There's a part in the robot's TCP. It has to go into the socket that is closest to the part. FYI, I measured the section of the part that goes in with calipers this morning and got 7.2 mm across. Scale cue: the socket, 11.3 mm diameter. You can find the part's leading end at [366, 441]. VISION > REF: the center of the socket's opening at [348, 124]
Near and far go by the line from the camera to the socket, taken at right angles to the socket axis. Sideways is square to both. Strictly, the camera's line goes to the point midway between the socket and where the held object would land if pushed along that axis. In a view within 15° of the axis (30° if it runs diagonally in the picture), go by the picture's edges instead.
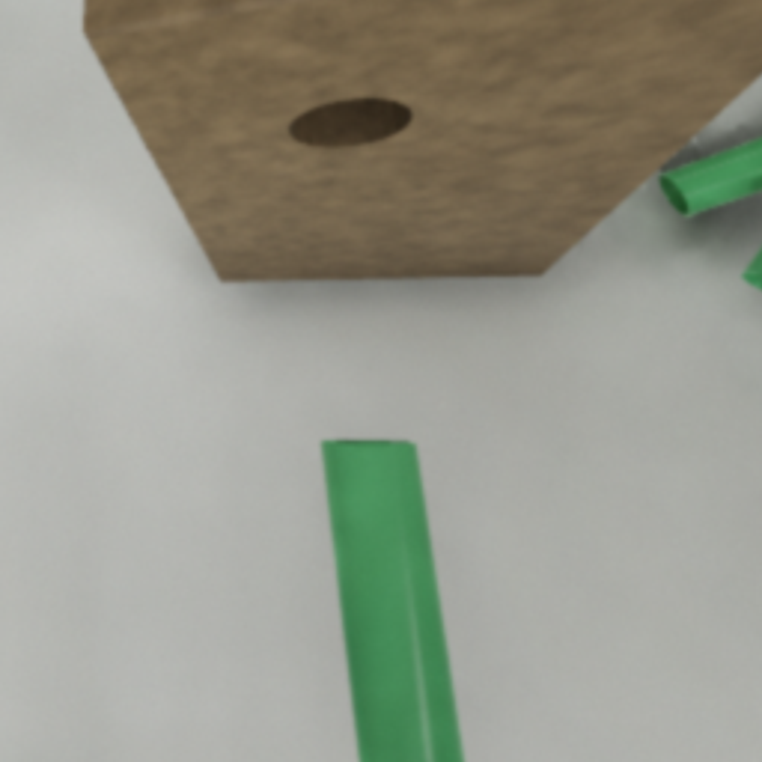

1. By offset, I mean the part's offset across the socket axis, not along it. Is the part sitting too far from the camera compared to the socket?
No

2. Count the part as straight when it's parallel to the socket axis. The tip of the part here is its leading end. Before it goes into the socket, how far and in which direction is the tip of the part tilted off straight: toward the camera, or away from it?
4° toward the camera
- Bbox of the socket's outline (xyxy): [288, 98, 412, 147]
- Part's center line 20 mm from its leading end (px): [403, 708]
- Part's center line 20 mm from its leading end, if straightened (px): [386, 711]
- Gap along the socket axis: 32.0 mm
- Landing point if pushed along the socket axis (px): [342, 104]

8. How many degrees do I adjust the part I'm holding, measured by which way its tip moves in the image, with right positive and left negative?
3°
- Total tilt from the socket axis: 5°
